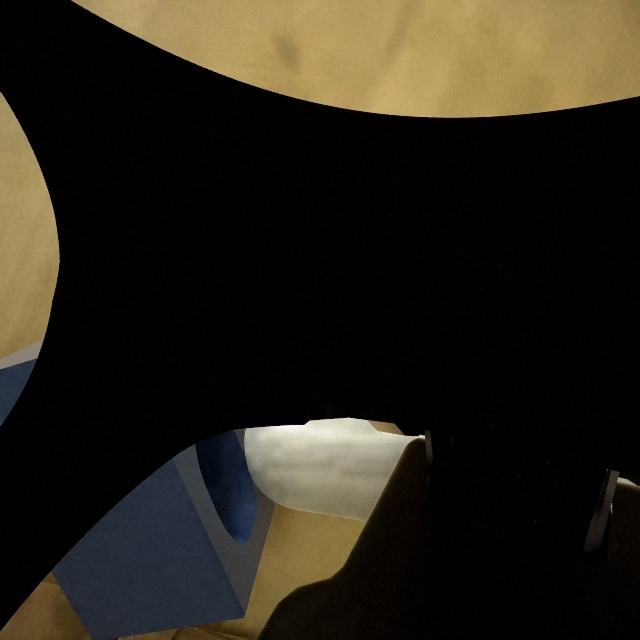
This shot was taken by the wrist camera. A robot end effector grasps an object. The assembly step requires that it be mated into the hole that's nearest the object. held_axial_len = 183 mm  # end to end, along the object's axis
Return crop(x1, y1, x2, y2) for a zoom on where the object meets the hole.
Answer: crop(130, 290, 430, 590)
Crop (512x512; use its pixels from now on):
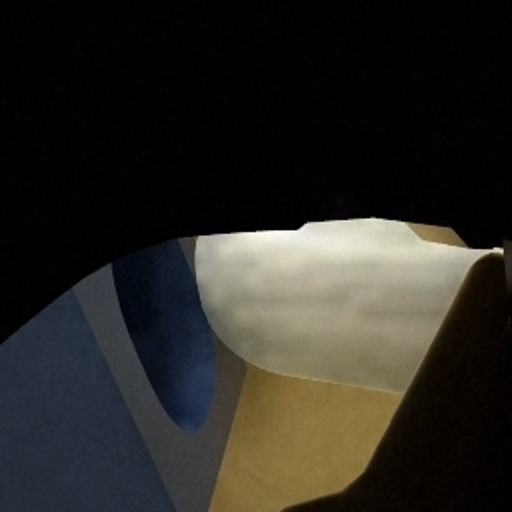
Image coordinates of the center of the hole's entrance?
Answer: [168, 311]
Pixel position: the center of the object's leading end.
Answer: [201, 263]
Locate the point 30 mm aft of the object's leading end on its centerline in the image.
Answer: [405, 286]
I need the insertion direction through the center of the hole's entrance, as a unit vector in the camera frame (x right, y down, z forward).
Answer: [-0.95, 0.27, 0.17]
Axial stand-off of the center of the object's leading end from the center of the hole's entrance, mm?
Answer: 5 mm
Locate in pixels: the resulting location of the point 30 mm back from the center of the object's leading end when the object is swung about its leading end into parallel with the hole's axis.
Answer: [400, 216]
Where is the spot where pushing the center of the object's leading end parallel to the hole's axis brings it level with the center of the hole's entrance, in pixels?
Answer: [172, 269]
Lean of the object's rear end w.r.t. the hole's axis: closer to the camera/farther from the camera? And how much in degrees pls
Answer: Closer, 1.4 deg
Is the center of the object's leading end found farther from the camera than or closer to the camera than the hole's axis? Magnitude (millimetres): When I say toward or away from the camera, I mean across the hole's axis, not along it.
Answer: Farther, 3 mm
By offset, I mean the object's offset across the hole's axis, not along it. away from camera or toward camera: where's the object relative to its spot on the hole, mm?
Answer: away from camera, 3 mm
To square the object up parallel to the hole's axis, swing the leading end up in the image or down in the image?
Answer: Down
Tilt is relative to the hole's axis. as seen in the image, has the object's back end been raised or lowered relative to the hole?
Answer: it's been lowered.
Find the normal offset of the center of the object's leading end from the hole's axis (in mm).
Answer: 6 mm
